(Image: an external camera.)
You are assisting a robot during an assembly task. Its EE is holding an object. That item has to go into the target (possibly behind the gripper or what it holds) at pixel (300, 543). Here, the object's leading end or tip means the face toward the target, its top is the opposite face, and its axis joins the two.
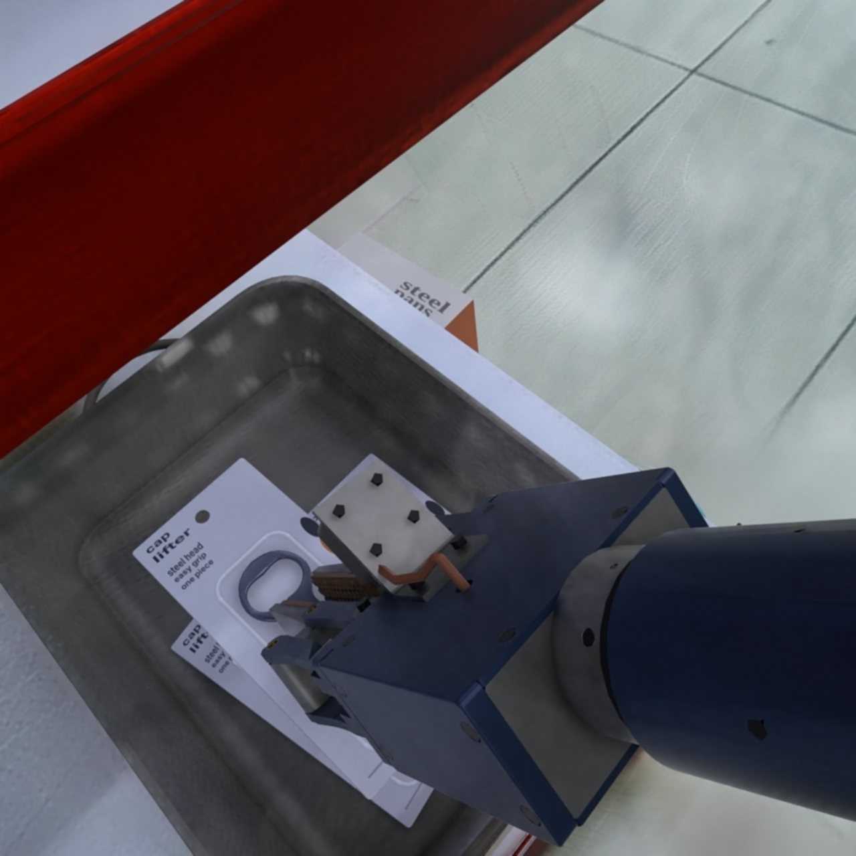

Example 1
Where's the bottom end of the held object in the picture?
[298, 608]
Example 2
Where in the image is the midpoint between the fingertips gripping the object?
[311, 606]
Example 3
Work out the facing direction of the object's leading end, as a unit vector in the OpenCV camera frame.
[0.05, 0.53, 0.85]
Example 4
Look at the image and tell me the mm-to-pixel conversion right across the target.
2.0
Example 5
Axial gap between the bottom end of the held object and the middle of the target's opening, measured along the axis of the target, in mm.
13 mm
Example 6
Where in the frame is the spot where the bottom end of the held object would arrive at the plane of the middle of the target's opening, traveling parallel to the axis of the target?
[305, 616]
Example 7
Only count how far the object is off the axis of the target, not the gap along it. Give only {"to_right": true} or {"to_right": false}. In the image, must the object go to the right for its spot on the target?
{"to_right": false}
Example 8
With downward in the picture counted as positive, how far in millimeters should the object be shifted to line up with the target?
-37 mm
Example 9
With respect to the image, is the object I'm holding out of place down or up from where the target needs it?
down
